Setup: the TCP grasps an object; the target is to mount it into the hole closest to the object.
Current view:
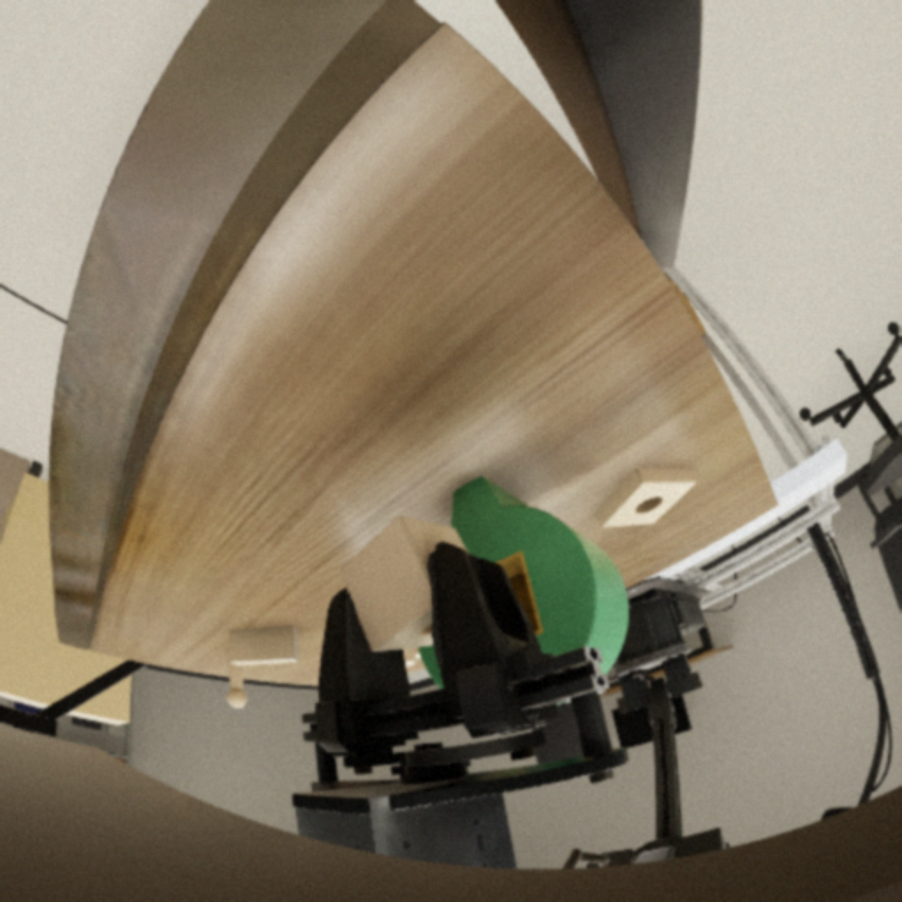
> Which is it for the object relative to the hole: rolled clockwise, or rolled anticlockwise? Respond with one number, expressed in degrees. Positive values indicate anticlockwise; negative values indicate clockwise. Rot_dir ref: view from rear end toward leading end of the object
13.3
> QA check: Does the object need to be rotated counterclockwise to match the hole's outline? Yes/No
No
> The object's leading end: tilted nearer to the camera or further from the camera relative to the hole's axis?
Further
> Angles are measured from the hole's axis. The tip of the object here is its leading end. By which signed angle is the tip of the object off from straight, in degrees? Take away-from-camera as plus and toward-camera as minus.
+5.2°
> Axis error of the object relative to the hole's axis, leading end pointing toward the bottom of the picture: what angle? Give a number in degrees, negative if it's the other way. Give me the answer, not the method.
-8.2
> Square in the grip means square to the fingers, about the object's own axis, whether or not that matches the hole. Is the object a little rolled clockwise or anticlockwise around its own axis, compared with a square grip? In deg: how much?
13.6° anticlockwise
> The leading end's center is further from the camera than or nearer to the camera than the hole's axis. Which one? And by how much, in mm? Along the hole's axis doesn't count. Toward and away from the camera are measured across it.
2.2 mm further
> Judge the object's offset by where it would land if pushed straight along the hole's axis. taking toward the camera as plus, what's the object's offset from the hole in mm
-2.2 mm
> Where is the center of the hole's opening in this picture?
(493, 606)
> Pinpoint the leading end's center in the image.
(443, 588)
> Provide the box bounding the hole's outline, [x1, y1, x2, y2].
[454, 555, 538, 654]
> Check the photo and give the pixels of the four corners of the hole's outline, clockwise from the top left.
(454, 584), (519, 555), (538, 630), (467, 654)
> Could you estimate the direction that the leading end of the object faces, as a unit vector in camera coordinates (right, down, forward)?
[0.57, 0.26, 0.78]
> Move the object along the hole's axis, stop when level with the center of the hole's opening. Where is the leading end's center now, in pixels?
(490, 600)
